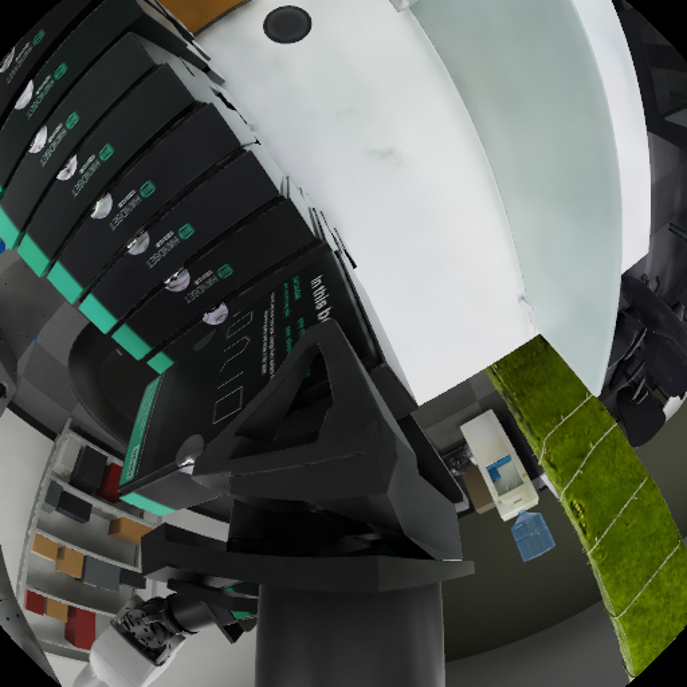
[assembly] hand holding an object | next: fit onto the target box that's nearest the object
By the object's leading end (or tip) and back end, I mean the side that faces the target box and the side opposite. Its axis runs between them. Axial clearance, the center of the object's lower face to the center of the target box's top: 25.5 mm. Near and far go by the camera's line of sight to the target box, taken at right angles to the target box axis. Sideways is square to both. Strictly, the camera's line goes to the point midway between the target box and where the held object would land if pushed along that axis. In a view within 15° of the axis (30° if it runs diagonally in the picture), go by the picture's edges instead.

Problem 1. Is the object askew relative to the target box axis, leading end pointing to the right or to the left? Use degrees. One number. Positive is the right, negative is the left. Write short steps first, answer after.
Leading end at (237,342)
50 mm back along its center line: (231,391)
If it were straight, that would be at (230,391)
The difference has a component of 0.8 px to the right
At about 1.56 px/mm, that's 0.8 / 1.56 = 0.5 mm
Its back end leans asin(0.5 / 50) = 1° that way, so its leading end points to the left
Answer: -1

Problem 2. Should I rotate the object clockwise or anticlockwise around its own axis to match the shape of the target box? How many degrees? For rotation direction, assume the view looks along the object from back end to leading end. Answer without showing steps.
clockwise, 3°
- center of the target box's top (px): (231,323)
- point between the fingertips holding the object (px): (348,353)
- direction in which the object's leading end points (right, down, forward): [-0.18, -0.63, 0.76]
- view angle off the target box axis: 36°
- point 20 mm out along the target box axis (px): (228,338)
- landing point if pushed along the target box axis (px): (240,322)
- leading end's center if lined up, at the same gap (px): (227,342)
